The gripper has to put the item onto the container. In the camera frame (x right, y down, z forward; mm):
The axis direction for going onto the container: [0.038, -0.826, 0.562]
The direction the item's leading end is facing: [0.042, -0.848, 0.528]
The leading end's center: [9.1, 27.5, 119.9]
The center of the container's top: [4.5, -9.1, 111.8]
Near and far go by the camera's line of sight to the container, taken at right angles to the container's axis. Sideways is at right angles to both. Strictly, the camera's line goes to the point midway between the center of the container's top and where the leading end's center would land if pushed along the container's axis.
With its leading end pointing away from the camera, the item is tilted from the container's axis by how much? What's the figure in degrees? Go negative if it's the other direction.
-2
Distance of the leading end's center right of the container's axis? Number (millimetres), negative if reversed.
4.3
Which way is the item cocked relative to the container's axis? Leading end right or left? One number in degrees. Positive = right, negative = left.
0
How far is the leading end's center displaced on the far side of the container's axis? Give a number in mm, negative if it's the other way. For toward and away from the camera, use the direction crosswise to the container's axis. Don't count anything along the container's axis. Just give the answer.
27.5
